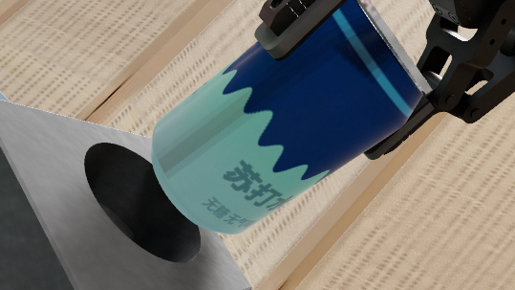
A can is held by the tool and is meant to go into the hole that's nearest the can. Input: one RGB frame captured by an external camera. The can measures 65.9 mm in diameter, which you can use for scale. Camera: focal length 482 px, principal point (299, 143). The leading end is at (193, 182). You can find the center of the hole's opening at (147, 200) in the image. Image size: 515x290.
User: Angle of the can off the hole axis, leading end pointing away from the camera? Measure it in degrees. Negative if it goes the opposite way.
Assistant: 8

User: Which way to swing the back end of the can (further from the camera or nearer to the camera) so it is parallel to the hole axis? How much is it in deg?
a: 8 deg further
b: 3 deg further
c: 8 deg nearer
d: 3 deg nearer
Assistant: a

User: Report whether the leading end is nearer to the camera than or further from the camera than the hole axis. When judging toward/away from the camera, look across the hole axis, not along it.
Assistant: Further

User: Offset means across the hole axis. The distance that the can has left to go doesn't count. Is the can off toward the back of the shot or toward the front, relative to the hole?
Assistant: Toward the back

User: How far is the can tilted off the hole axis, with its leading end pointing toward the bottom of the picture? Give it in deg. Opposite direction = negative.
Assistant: -4
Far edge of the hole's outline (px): (170, 181)
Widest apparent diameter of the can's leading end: 115 px
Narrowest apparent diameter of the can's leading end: 57 px
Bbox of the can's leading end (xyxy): [148, 134, 231, 232]
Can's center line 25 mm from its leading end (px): (232, 154)
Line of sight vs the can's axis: 61 deg
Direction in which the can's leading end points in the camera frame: [-0.79, 0.55, 0.28]
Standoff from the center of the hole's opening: 18 mm
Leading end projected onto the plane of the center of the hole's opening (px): (166, 205)
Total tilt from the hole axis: 9 deg
